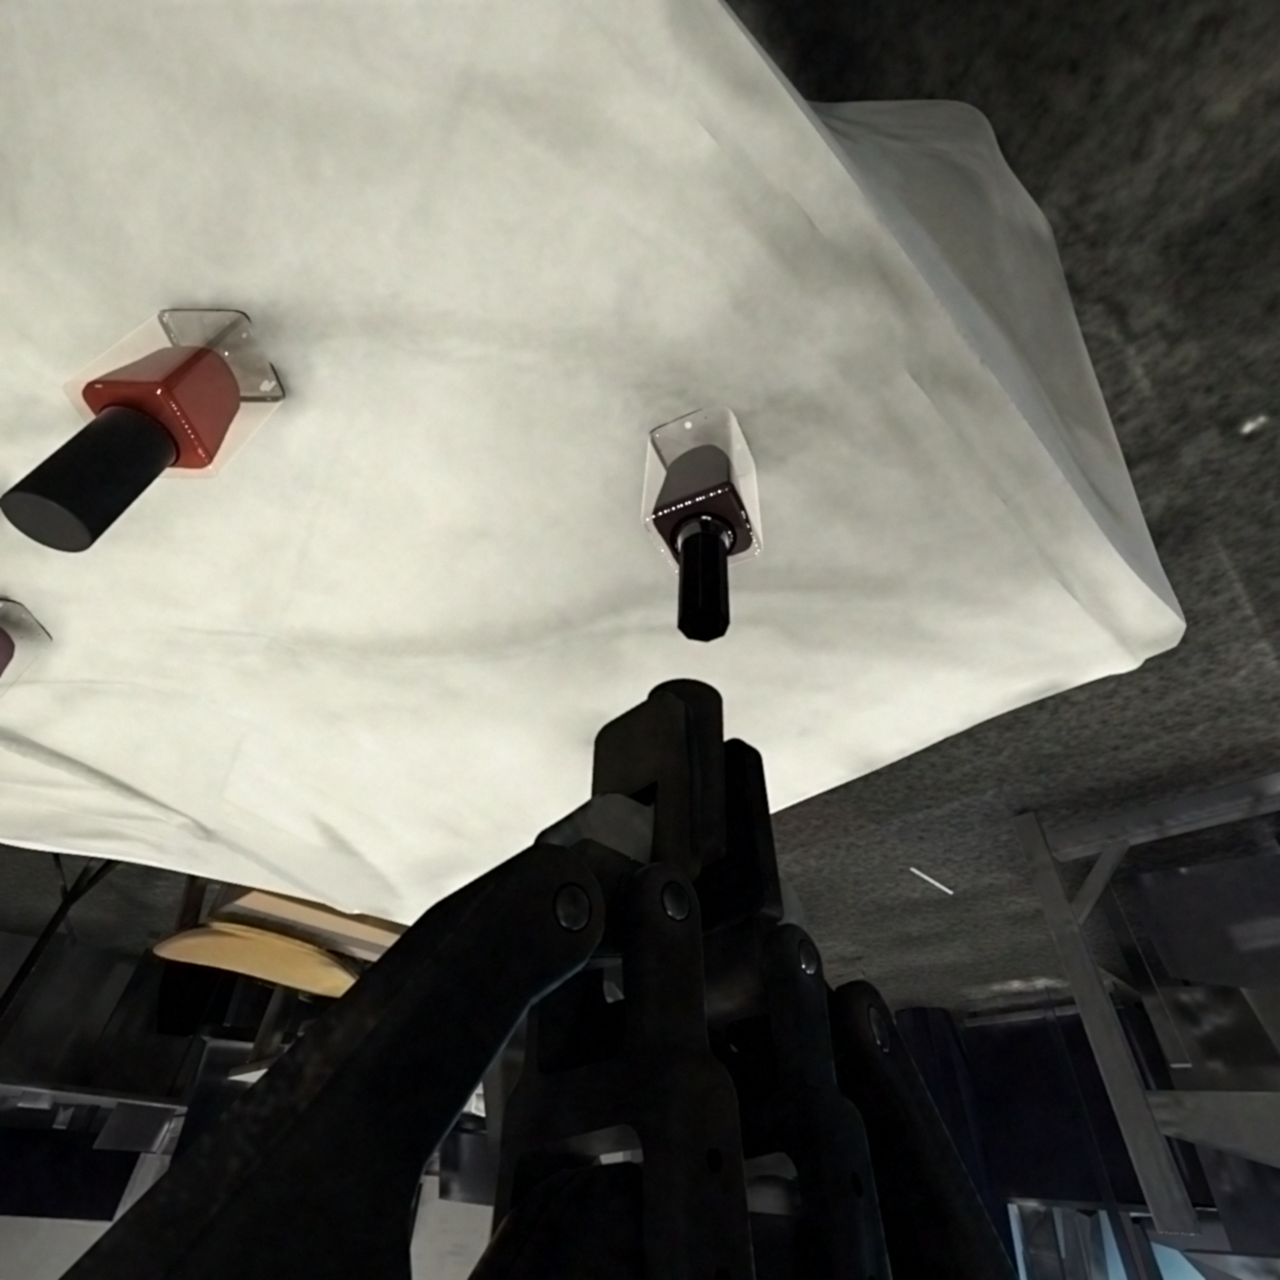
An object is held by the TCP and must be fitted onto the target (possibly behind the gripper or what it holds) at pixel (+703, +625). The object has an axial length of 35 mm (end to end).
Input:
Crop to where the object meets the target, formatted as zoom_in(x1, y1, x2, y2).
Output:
zoom_in(580, 560, 790, 770)
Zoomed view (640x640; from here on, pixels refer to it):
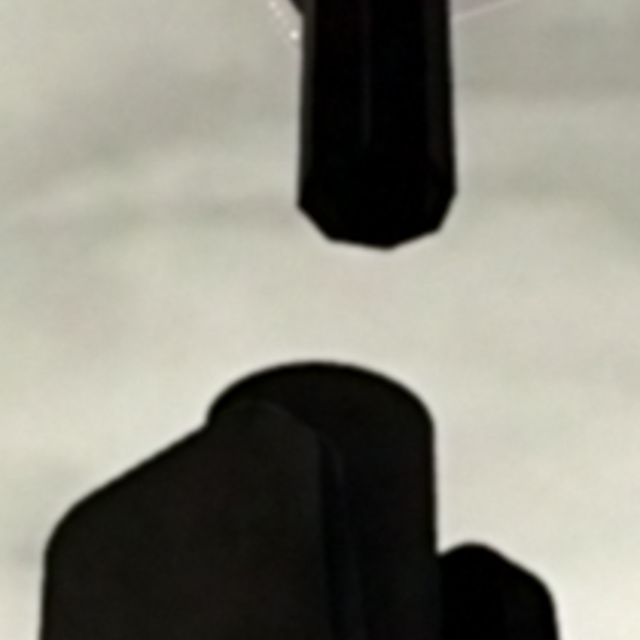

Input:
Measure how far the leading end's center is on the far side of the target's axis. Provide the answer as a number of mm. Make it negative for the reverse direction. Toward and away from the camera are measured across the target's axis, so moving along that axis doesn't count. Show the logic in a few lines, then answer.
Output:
Leading end at (319, 428), target at (376, 199)
Gap along the axis ≈ 20.9 mm
Pushed straight on, it lands at (323, 215)
Its miss has a component of 16.6 px away from the camera
Scale that way ≈ 8.52 px/mm
Offset = 16.6 / 8.52 = 1.9 mm
Answer: 1.9

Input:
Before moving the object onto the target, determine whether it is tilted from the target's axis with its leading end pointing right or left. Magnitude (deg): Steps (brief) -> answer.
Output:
Leading end at (319, 428)
10 mm back along its center line: (316, 546)
If it were straight, that would be at (317, 546)
The difference has a component of 1.1 px left
At about 14.5 px/mm, that's 1.1 / 14.5 = 0.1 mm
Its back end leans asin(0.1 / 10) = 1° that way, so its leading end points right
Answer: 1° right

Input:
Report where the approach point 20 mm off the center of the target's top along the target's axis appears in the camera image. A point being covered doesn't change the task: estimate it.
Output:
(377, 403)
